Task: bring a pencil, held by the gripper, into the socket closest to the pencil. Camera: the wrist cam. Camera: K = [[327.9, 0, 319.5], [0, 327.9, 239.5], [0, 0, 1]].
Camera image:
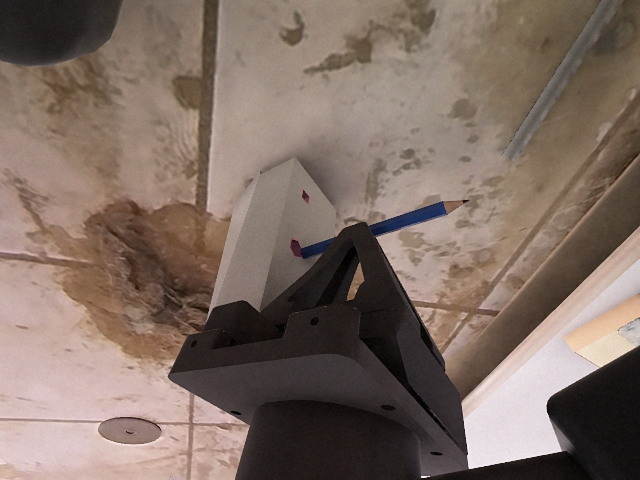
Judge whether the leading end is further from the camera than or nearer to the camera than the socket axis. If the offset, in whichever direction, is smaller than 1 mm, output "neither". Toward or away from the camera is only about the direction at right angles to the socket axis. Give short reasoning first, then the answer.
Leading end at (303, 253), socket at (296, 248)
Gap along the axis ≈ 1.8 mm
Pushed straight in, it lands at (301, 254)
Its miss has a component of 2.6 px further from the camera
Scale that way ≈ 0.86 px/mm
Offset = 2.6 / 0.86 = 3.0 mm
=> further
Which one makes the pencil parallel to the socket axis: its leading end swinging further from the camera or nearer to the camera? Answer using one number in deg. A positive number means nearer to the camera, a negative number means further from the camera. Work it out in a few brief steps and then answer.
Leading end at (303, 253)
50 mm back along its center line: (380, 228)
If it were straight, that would be at (380, 228)
The difference has a component of 0.2 px nearer to the camera
At about 0.54 px/mm, that's 0.2 / 0.54 = 0.4 mm
Its tail end leans asin(0.4 / 50) = 0° that way
=> 0
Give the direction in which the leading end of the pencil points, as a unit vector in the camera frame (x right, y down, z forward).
[-0.84, 0.28, 0.46]
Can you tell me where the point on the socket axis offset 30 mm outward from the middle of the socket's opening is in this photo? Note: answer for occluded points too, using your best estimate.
(340, 233)
